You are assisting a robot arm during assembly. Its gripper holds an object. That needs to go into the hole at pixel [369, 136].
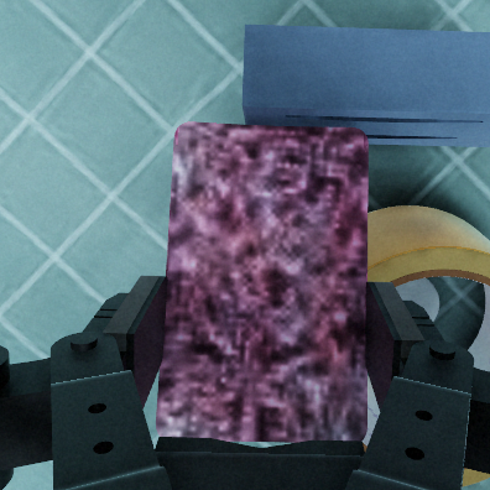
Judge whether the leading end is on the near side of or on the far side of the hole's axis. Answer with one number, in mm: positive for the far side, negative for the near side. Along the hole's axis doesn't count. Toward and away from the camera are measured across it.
-22.8

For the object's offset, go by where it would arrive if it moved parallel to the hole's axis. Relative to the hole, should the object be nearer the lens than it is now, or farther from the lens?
Farther

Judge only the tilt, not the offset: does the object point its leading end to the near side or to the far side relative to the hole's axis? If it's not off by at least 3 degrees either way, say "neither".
neither
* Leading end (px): (272, 125)
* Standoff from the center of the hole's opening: 1.8 mm
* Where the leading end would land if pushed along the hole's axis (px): (272, 119)
